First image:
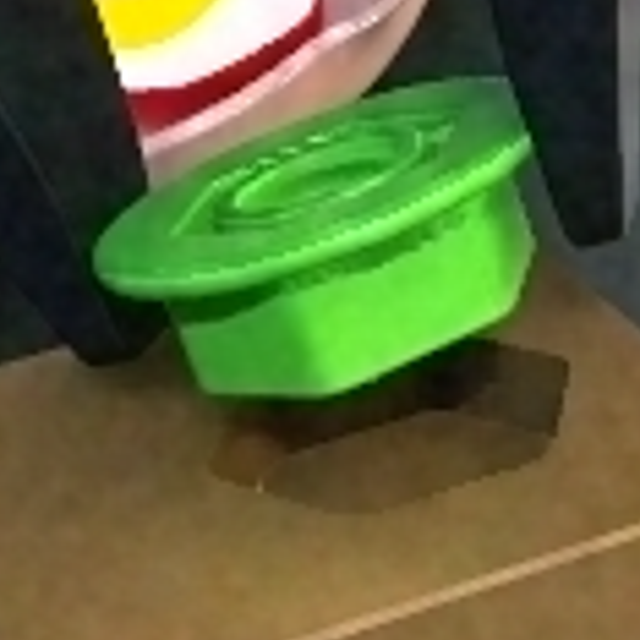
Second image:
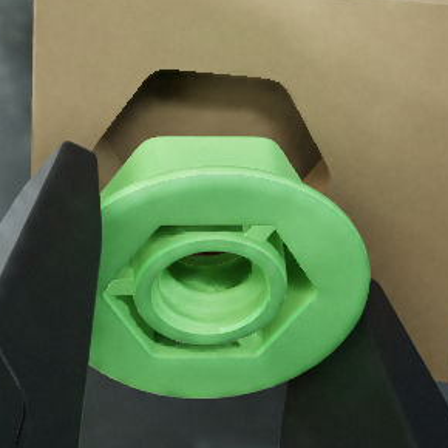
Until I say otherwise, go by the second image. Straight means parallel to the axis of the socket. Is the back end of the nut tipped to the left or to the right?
right
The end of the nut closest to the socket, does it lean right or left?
It leans left.
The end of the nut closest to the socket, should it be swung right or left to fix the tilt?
It should be swung right.
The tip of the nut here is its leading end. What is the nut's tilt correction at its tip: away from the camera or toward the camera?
The tip needs 7.9° away from the camera.
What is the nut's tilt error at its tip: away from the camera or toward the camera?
The tip is off by 7.9° toward the camera.
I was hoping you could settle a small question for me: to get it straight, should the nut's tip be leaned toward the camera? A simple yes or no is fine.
No
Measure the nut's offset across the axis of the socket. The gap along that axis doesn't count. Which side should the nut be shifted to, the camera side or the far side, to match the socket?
The camera side, 1.7 mm.
